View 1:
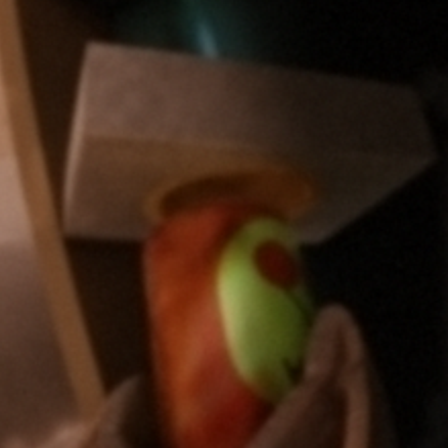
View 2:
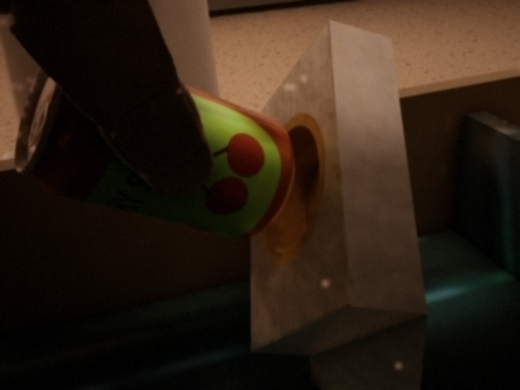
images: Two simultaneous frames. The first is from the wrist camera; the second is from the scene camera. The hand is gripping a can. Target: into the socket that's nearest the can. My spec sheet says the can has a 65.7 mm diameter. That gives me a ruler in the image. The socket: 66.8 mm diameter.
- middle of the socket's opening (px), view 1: [234, 204]
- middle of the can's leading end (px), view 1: [215, 229]
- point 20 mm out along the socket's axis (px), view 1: [239, 248]
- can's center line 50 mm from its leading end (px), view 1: [235, 334]
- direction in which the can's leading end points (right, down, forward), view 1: [-0.12, -0.69, 0.71]
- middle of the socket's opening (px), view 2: [288, 188]
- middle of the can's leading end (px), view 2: [266, 182]
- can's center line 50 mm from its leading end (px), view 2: [184, 157]
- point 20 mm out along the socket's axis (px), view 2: [253, 182]
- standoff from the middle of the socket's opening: 8.5 mm
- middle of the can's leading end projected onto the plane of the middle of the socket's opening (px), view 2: [281, 184]
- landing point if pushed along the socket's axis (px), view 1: [214, 211]
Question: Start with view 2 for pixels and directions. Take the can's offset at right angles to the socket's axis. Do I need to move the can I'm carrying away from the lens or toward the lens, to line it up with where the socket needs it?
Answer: I need to move it toward the lens.
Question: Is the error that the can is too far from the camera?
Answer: Yes
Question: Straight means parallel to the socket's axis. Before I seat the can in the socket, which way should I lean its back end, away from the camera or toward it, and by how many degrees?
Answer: Away from the camera, by 12.2 degrees.
